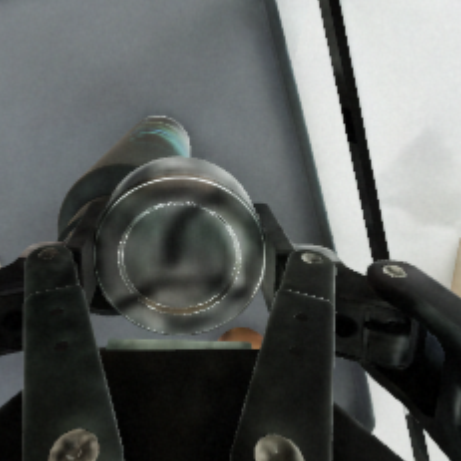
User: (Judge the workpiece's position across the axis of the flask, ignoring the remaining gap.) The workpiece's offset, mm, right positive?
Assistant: 24.0 mm
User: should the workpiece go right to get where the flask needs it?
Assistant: no
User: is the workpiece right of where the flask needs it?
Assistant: yes
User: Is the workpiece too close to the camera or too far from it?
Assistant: Too close
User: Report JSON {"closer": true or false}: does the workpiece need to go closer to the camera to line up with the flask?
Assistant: {"closer": false}
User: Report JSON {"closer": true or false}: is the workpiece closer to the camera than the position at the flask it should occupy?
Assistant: {"closer": true}
